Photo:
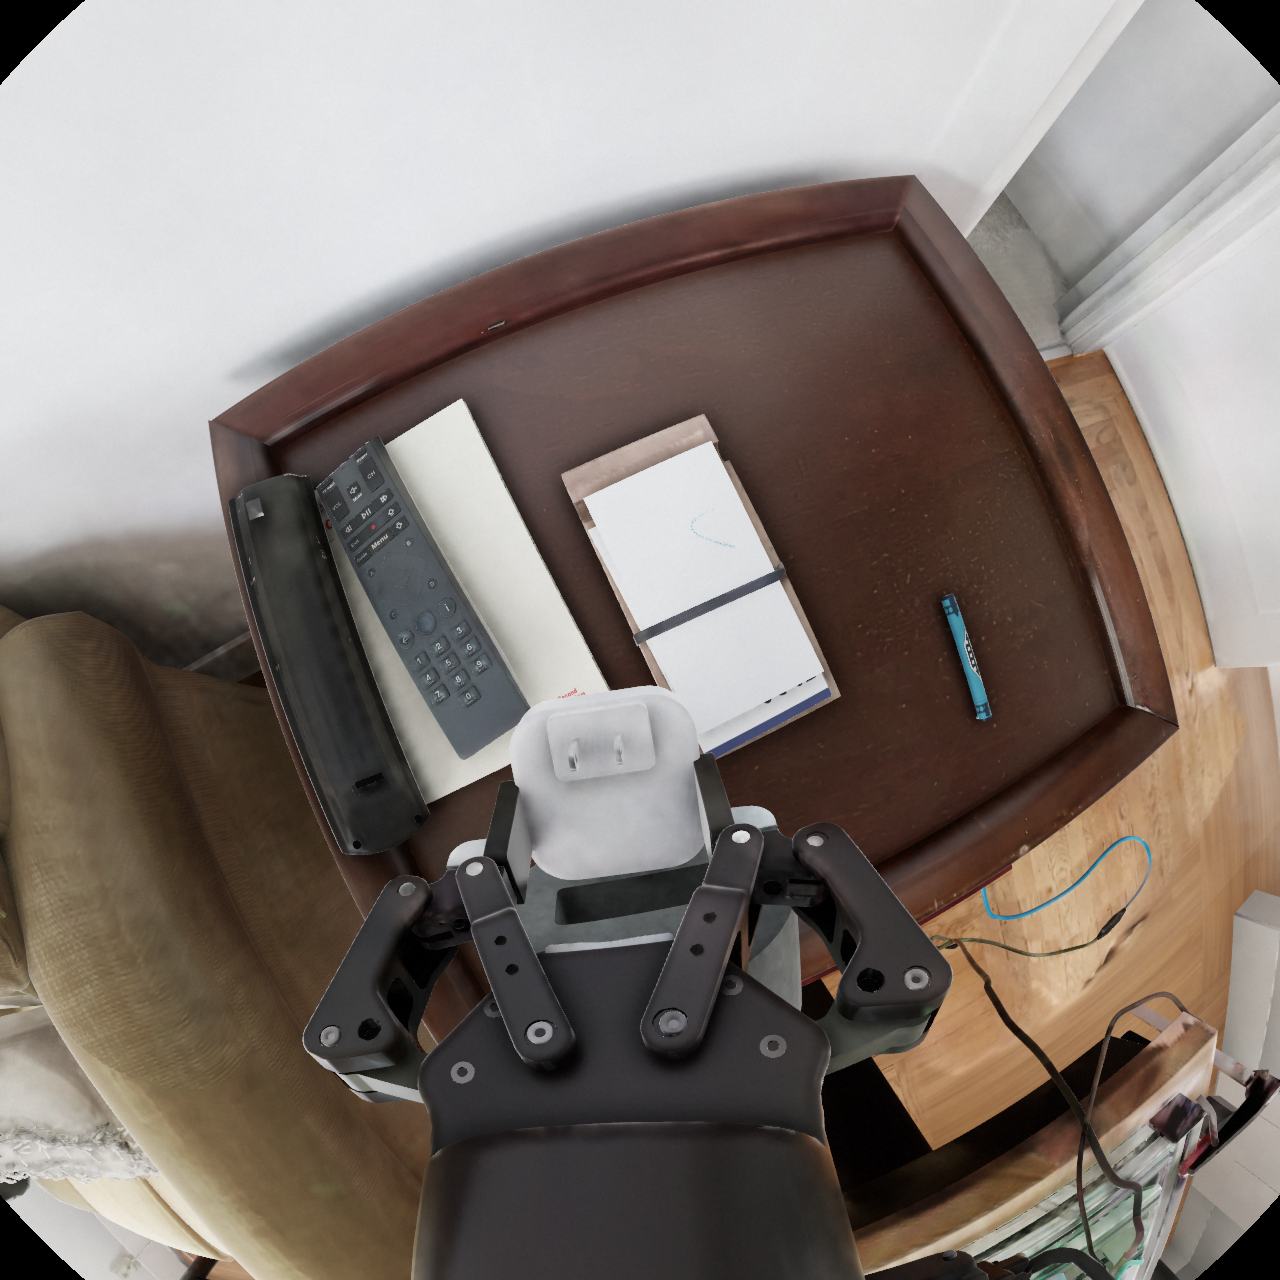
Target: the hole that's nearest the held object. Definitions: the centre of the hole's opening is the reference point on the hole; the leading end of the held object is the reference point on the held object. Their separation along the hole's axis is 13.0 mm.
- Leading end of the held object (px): [623, 861]
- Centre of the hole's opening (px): [641, 893]
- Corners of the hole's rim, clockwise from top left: [557, 888], [722, 859], [734, 895], [553, 926]
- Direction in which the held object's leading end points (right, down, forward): [0.14, 0.98, 0.13]
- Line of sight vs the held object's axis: 61°
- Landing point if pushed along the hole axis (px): [629, 891]
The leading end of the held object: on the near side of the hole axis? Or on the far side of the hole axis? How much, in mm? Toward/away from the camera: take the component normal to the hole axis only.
Far side, 3.0 mm
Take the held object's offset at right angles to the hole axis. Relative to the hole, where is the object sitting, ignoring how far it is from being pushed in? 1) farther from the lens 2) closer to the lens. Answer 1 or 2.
1
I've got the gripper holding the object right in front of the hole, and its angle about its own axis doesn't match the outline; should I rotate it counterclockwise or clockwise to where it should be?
Rotate it 2° counterclockwise.
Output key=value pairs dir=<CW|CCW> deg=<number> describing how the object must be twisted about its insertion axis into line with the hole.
dir=CCW deg=2
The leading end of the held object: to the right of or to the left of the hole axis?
Left
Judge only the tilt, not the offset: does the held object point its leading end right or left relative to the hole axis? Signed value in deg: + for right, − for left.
-2
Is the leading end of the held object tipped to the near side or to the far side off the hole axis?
Near side
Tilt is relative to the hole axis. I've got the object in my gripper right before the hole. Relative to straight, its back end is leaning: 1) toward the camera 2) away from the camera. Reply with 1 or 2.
2
